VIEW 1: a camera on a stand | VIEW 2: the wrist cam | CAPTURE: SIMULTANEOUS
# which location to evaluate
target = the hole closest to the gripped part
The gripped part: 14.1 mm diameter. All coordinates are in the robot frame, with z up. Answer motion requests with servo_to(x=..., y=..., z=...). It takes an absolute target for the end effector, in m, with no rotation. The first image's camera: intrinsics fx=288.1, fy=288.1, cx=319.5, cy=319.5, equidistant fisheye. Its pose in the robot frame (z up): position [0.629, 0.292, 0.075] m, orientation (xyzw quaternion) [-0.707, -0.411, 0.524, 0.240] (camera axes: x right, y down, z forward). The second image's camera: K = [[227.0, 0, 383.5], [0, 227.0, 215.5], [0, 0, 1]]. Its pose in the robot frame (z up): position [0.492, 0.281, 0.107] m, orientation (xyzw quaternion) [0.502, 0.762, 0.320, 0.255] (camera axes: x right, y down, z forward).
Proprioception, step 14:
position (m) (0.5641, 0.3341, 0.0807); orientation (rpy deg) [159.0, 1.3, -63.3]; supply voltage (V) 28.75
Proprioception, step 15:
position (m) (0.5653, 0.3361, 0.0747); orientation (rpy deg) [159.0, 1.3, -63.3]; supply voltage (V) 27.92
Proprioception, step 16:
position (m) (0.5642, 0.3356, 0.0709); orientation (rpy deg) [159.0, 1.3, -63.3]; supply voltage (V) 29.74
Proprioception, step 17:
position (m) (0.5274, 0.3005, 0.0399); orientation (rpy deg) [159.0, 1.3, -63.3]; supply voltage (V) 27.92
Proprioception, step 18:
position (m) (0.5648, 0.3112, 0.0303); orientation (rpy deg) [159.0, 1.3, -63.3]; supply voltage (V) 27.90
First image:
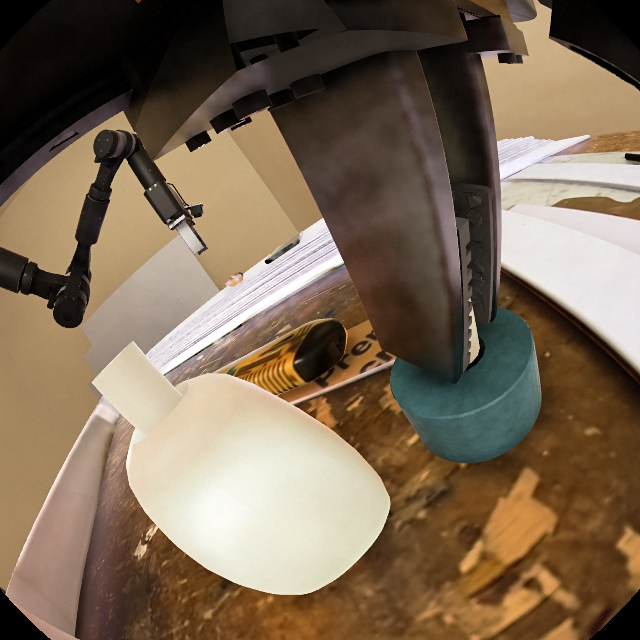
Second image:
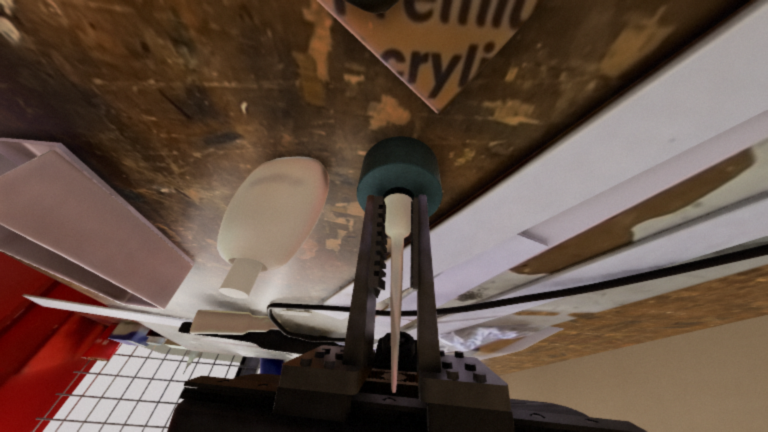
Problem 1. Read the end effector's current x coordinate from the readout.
0.5648
